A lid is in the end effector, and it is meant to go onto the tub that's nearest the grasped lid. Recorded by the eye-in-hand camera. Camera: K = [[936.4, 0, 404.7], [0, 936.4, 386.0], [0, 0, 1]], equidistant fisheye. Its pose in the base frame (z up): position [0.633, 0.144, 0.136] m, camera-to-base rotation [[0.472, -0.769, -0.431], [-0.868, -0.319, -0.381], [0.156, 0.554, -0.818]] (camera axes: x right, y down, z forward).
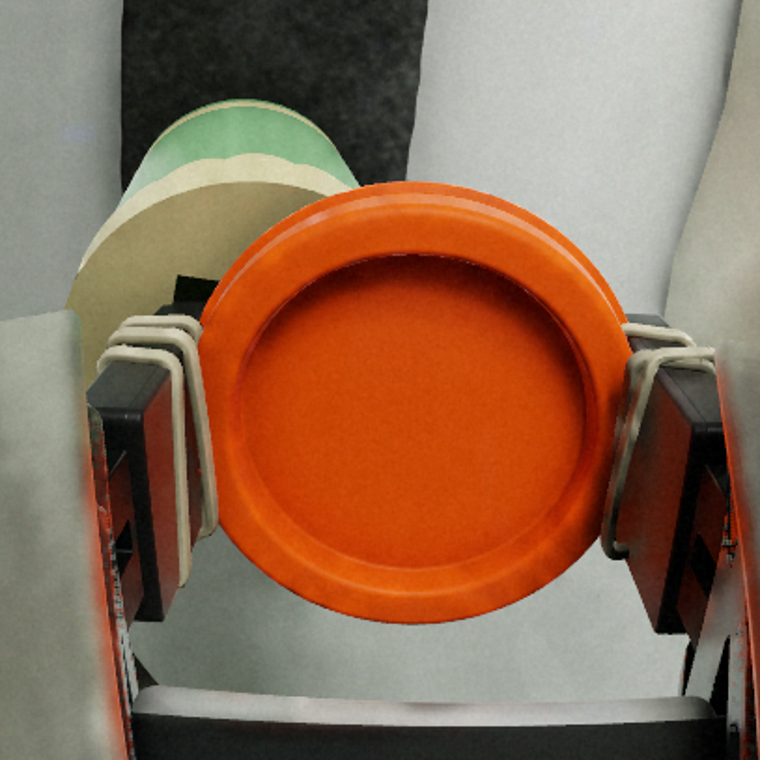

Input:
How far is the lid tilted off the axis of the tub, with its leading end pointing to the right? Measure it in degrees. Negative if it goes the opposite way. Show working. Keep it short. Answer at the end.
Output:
Leading end at [413, 410]
10 mm back along its center line: [412, 447]
If it were straight, that would be at [428, 465]
The difference has a component of 13.9 px to the left
At about 9.63 px/mm, that's 13.9 / 9.63 = 1.4 mm
Its back end leans asin(1.4 / 10) = 8° that way, so its leading end points to the right
=> 8
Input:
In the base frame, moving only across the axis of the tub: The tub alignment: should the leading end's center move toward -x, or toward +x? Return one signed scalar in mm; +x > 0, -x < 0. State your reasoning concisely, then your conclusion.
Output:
Move to the right ≈ -18.2 mm, along [0.55, -0.84, 0.00]
Move further from the camera ≈ -2.3 mm, along [-0.84, -0.55, 0.00]
x: -18.2 × 0.55 + -2.3 × -0.84 = -8.1 mm
=> -8.1
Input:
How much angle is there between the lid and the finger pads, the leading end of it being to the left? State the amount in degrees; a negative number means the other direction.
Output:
-1
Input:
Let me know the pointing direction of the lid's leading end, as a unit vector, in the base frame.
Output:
[-0.12, -0.25, -0.96]
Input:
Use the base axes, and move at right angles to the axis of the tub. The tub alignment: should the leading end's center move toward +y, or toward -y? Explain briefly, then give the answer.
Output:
Move to the right ≈ -18.2 mm, along [0.55, -0.84, 0.00]
Move further from the camera ≈ -2.3 mm, along [-0.84, -0.55, 0.00]
y: -18.2 × -0.84 + -2.3 × -0.55 = 16.6 mm
=> +y
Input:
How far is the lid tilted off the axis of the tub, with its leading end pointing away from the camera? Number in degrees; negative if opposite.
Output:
14
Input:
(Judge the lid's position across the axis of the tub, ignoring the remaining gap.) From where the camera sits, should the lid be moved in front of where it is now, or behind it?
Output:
in front
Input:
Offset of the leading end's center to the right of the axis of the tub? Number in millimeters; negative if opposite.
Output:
18.2
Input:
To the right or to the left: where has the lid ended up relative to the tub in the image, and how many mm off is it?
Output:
To the right, 18.2 mm
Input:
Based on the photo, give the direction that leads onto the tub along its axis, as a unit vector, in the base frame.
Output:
[0.00, 0.00, -1.00]
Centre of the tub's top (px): [247, 361]
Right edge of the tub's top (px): [436, 331]
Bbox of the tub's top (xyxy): [60, 182, 434, 505]
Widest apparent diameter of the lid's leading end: 452 px
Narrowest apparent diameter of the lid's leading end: 418 px
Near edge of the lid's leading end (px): [393, 181]
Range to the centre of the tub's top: 11.4 cm
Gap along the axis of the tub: 12.2 mm
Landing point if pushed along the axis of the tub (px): [397, 353]
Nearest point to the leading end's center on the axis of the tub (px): [249, 419]
